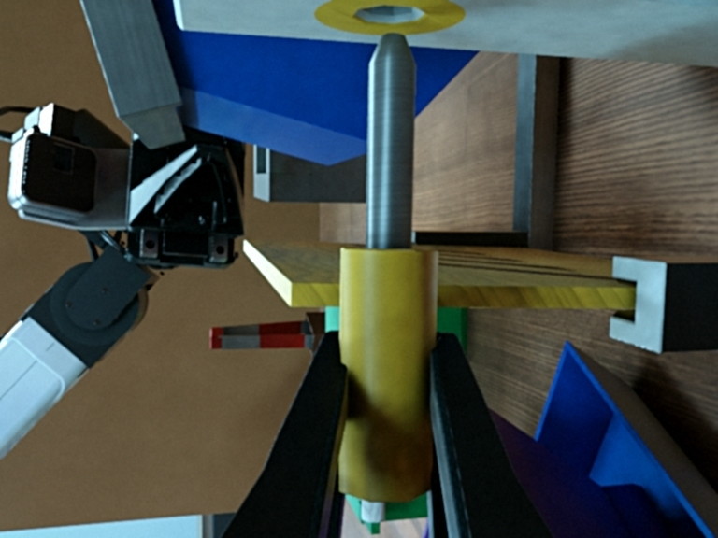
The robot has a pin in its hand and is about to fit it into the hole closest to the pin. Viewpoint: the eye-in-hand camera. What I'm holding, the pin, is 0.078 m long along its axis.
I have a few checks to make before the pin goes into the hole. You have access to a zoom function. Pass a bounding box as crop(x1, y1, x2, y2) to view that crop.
crop(280, 0, 530, 250)
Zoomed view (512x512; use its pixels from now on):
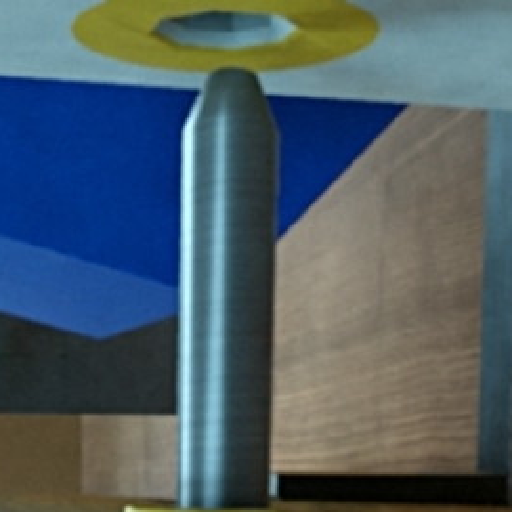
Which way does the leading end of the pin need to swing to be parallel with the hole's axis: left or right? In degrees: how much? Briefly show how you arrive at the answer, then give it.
Leading end at (232, 72)
30 mm back along its center line: (224, 434)
If it were straight, that would be at (226, 434)
The difference has a component of 2.0 px left
At about 11.82 px/mm, that's 2.0 / 11.82 = 0.2 mm
Its back end leans asin(0.2 / 30) = 0° that way
=> 0°
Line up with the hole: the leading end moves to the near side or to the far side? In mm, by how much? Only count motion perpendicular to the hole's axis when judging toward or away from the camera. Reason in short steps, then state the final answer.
Leading end at (232, 72), hole at (224, 33)
Gap along the axis ≈ 3.7 mm
Pushed straight in, it lands at (233, 26)
Its miss has a component of 6.9 px to the near side
Scale that way ≈ 3.47 px/mm
Offset = 6.9 / 3.47 = 2.0 mm
=> 2.0 mm to the far side
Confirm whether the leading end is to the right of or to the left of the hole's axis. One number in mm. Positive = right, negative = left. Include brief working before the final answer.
Leading end at (232, 72), hole at (224, 33)
Gap along the axis ≈ 3.7 mm
Pushed straight in, it lands at (233, 26)
Its miss has a component of 8.6 px right
Scale that way ≈ 11.98 px/mm
Offset = 8.6 / 11.98 = 0.7 mm
=> +0.7
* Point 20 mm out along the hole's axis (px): (220, 274)
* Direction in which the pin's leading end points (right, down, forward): [0.02, -1.00, -0.06]
